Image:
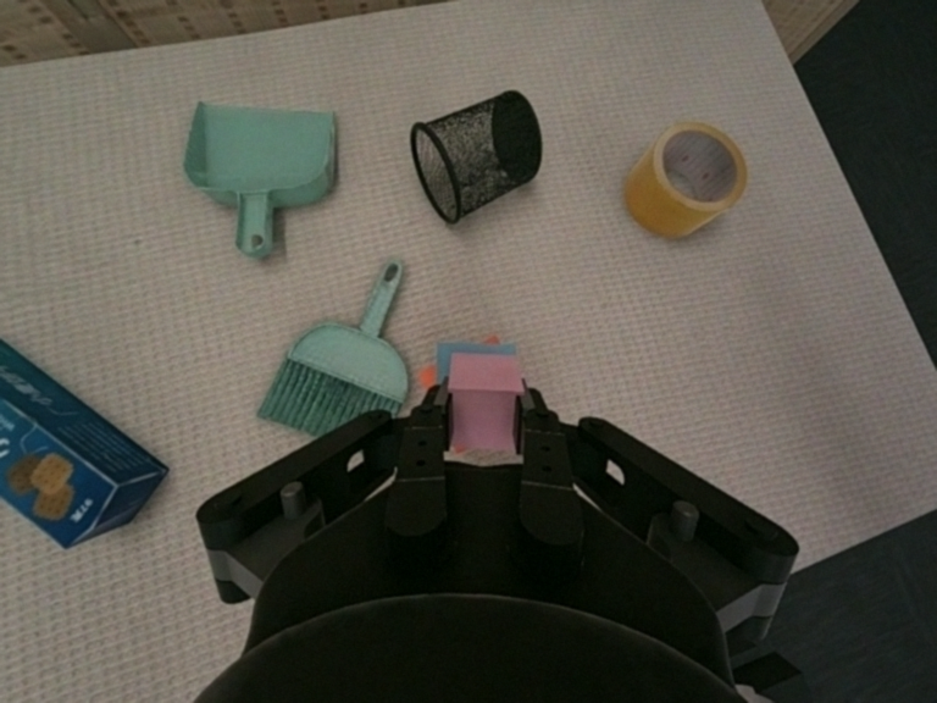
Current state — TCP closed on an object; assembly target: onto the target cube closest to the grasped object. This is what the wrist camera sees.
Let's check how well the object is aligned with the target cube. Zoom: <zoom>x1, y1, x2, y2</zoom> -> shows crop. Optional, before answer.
<zoom>390, 270, 560, 440</zoom>
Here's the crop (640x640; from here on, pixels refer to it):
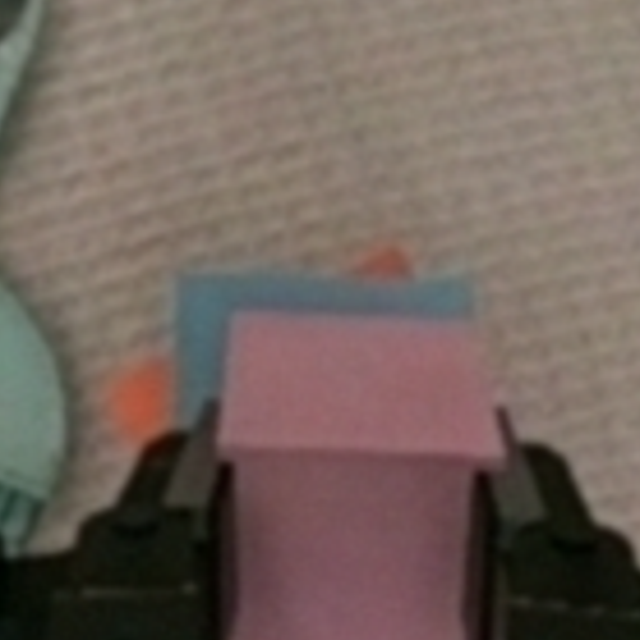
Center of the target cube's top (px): [324, 425]
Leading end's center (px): [351, 418]
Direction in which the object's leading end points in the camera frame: [0.06, -0.44, 0.90]
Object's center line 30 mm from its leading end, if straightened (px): [381, 405]
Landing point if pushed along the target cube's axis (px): [340, 422]

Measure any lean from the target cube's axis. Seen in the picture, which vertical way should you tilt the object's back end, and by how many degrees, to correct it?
Up, 35°

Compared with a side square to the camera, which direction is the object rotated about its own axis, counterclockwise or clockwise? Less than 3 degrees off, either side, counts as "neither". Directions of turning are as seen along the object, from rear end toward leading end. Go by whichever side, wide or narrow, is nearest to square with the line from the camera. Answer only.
neither

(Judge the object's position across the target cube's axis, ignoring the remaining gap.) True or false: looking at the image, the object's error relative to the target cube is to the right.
True

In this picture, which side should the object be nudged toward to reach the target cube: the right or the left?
It should be nudged toward the left.

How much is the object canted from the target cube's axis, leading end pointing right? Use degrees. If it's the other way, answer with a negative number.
7

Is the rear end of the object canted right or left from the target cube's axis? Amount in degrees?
Left, 7 degrees

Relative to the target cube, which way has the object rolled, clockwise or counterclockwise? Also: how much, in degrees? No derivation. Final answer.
Counterclockwise, 1 degree

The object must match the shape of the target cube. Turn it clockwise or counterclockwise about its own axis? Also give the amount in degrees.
Clockwise, 1 degree
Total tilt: 35 degrees
